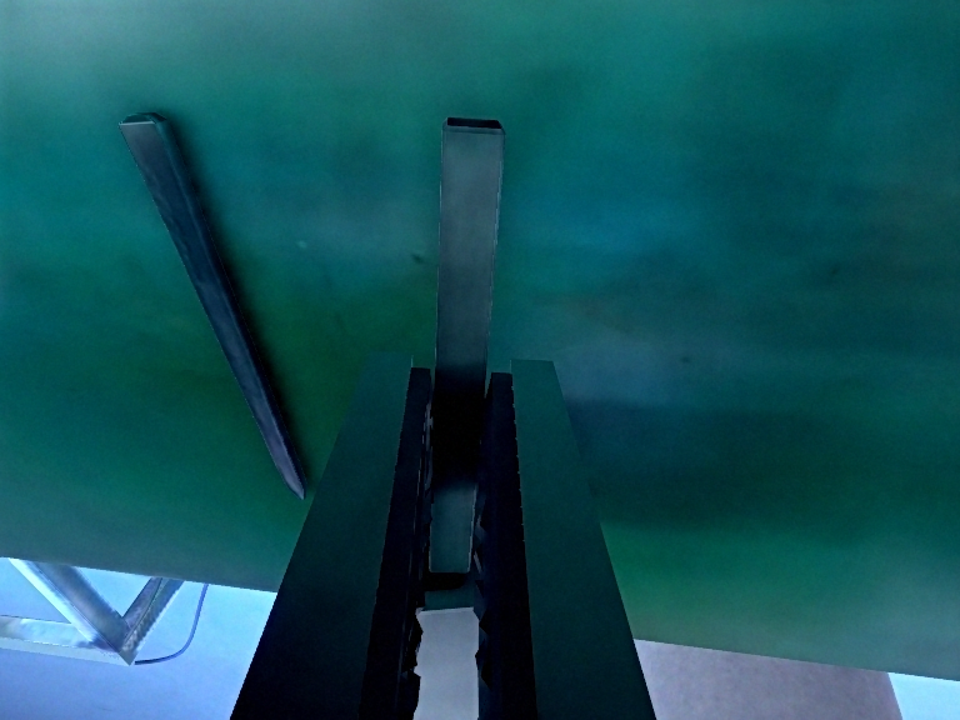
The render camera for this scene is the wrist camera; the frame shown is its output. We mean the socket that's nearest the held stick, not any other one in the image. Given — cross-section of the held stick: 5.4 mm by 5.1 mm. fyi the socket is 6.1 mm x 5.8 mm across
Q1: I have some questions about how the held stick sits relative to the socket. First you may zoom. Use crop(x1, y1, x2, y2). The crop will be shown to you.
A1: crop(330, 400, 590, 660)
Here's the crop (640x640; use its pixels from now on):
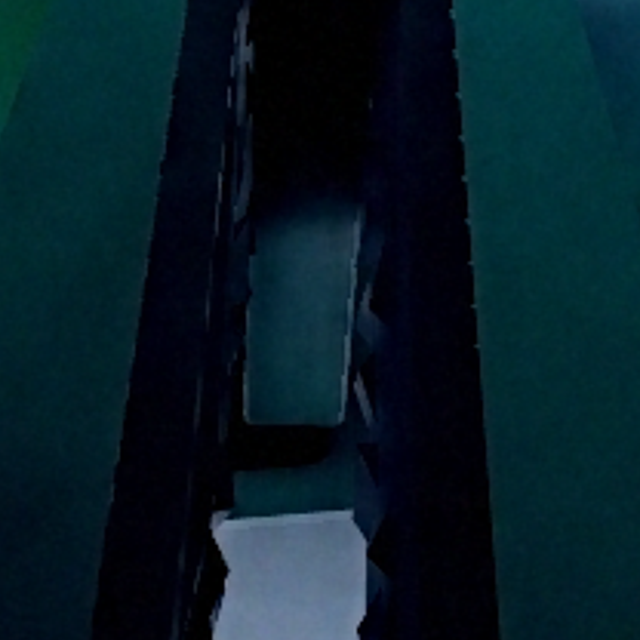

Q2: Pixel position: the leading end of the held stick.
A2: (293, 386)

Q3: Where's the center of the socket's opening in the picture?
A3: (261, 403)

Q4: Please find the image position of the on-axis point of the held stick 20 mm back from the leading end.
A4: (311, 77)

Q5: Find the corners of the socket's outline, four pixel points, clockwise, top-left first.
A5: (211, 359), (316, 350), (315, 451), (203, 460)

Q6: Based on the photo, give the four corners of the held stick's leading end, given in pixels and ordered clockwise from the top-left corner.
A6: (246, 345), (341, 346), (344, 430), (242, 429)

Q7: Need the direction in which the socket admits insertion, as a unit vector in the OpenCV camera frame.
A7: [0.11, 0.80, 0.59]

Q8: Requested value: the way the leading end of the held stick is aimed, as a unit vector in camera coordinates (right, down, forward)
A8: [-0.06, 0.86, 0.50]

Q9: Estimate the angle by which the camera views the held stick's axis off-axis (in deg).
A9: 41°

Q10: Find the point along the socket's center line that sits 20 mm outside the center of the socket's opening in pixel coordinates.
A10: (190, 133)

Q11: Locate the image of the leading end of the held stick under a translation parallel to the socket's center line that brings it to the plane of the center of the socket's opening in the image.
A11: (296, 399)

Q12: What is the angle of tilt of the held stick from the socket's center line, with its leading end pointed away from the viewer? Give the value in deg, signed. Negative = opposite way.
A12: -3

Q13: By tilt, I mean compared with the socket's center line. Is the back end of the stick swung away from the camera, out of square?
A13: Yes

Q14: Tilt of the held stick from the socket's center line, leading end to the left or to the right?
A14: Left

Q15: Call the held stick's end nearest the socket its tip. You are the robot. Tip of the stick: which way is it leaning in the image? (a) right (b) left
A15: b

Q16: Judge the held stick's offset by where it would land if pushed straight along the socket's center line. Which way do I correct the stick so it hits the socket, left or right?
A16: left

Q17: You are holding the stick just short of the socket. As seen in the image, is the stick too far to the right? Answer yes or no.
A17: Yes

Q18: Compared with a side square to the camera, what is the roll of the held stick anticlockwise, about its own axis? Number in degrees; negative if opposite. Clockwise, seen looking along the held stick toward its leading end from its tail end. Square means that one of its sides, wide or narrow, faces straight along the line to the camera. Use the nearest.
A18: +2
